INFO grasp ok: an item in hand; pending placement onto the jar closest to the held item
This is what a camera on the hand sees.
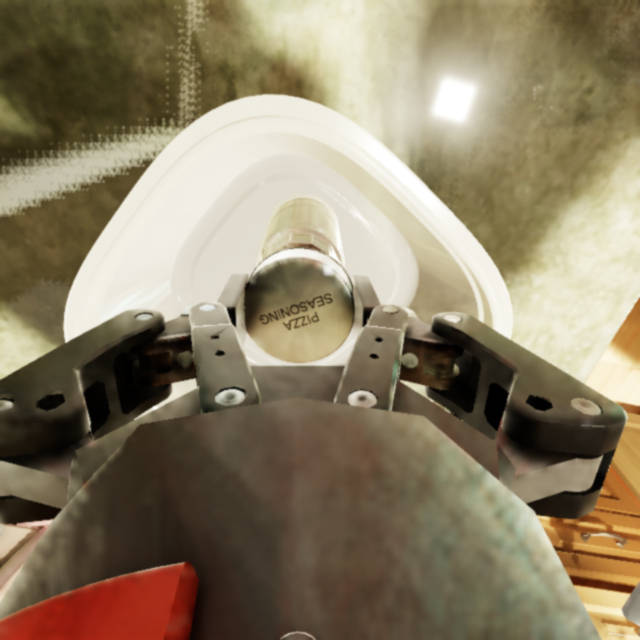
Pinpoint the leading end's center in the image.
[300, 300]

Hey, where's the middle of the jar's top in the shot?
[299, 280]

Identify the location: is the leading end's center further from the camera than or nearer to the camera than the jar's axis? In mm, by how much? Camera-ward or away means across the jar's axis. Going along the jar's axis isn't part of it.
Further, 2.2 mm

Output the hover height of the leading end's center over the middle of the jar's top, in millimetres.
15.2 mm

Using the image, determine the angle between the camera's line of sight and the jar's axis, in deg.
23°

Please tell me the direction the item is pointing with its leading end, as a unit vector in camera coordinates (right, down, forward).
[0.02, -0.38, 0.93]

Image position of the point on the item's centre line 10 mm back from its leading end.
[298, 308]

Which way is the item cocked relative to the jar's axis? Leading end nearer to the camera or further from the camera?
Further

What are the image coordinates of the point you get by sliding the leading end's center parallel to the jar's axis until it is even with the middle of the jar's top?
[301, 285]

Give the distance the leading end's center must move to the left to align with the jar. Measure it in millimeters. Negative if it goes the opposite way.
1.2

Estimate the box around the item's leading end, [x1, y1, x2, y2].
[246, 246, 354, 349]

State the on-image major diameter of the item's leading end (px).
109 px

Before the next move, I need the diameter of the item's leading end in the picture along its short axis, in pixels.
102 px
